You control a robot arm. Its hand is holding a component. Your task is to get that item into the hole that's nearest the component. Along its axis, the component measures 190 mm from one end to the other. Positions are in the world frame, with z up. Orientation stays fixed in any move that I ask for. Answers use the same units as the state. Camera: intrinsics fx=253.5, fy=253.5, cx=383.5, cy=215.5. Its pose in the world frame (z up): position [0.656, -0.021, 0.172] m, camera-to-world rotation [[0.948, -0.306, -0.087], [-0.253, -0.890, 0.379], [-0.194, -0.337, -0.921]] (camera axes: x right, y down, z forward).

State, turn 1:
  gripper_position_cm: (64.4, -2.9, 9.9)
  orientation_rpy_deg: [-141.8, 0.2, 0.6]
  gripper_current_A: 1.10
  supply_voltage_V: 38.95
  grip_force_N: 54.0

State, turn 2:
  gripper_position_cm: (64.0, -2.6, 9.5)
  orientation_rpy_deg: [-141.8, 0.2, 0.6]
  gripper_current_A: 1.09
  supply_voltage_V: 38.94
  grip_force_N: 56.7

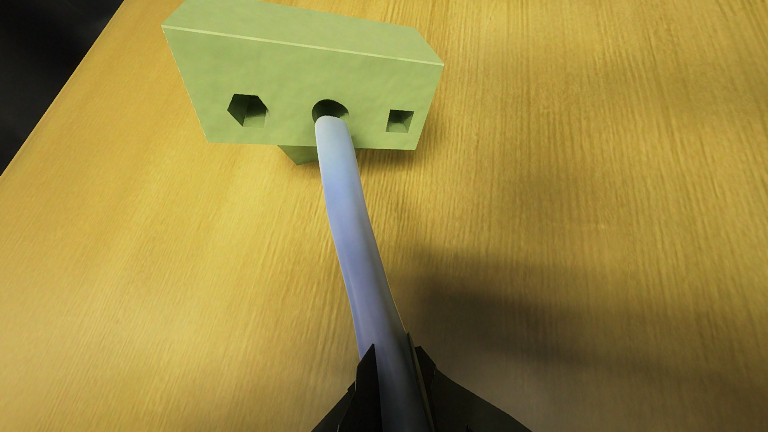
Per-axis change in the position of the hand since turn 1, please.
(-0.4, 0.3, -0.4)

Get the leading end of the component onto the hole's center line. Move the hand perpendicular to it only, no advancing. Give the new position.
(64.0, -2.7, 9.3)
